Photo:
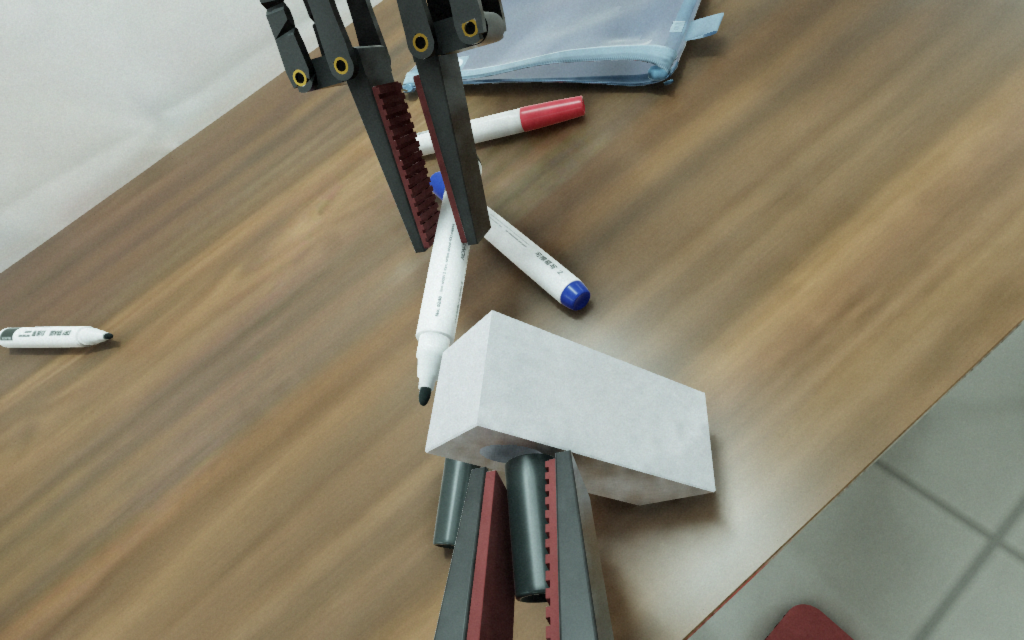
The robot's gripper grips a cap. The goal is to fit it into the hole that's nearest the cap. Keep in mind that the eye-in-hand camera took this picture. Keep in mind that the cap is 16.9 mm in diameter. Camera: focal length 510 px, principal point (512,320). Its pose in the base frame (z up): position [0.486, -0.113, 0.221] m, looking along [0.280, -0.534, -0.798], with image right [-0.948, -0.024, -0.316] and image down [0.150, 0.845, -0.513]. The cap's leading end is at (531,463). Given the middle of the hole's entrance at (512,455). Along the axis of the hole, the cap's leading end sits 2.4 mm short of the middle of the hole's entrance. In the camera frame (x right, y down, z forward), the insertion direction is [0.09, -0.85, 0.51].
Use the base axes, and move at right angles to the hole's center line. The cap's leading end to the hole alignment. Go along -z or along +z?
+z
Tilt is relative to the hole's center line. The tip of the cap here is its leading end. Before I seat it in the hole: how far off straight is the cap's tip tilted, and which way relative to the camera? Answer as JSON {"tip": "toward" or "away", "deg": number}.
{"tip": "away", "deg": 7}
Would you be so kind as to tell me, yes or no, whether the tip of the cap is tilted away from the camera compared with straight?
Yes
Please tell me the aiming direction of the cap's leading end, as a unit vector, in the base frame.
[0.11, -0.99, -0.07]
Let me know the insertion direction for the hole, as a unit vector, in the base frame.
[-0.07, -1.00, 0.00]
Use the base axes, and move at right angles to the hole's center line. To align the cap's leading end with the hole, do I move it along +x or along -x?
+x
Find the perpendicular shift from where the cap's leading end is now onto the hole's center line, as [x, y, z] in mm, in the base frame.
[6.0, -0.4, 1.5]
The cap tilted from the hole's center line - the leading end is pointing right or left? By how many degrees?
9 degrees left
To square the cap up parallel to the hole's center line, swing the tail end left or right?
left
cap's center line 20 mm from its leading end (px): (537,529)
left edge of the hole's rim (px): (479,451)
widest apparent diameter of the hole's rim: 66 px
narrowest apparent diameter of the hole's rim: 19 px
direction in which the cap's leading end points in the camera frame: [-0.06, -0.79, 0.61]
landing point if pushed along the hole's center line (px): (531,456)
